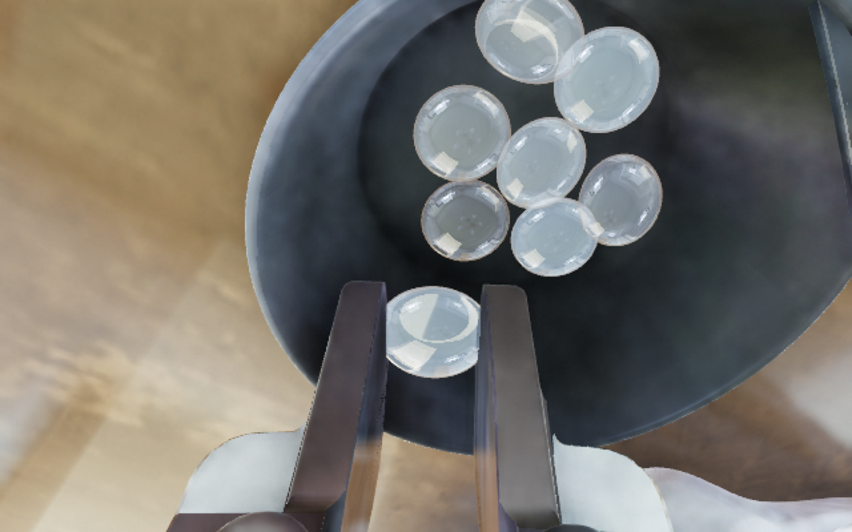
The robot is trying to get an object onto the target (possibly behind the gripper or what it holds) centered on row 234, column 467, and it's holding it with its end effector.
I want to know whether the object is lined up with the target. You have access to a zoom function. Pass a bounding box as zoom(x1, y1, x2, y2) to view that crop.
zoom(340, 180, 590, 430)
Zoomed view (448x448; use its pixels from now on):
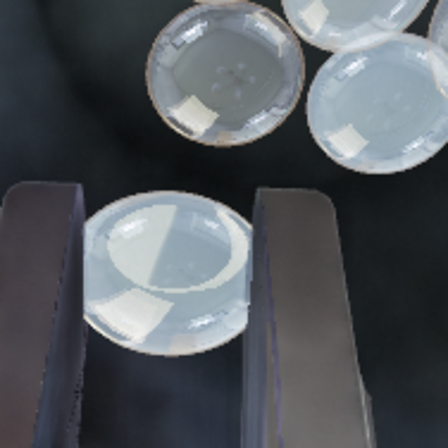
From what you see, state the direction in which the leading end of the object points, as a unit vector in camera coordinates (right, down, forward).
[0.05, -0.66, 0.75]
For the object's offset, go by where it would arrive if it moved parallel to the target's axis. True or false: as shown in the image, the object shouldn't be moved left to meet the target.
True
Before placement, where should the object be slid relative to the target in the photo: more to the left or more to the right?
It should be slid more to the right.
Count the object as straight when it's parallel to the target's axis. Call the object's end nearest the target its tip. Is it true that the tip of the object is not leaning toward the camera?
No
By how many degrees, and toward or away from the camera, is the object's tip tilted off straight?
8 degrees, toward the camera.
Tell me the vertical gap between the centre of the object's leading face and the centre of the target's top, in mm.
24 mm
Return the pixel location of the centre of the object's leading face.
x=169, y=248
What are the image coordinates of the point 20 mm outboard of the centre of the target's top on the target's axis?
x=244, y=198
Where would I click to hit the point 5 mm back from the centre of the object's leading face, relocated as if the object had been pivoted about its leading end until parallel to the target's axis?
x=170, y=282
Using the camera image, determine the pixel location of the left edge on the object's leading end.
x=78, y=251
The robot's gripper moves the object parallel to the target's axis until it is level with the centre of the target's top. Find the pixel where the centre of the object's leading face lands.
x=165, y=120
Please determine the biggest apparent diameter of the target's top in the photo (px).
98 px
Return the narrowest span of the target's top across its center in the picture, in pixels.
84 px
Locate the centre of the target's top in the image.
x=228, y=97
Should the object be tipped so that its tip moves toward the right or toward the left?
Its tip should move toward the left.
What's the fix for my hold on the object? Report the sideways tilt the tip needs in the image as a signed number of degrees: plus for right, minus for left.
-4°
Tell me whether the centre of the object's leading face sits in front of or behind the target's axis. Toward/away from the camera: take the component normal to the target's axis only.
behind
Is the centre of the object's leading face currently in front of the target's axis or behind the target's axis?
behind
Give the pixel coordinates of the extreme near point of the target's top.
x=225, y=53
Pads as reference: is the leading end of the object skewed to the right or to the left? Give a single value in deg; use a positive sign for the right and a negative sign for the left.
0
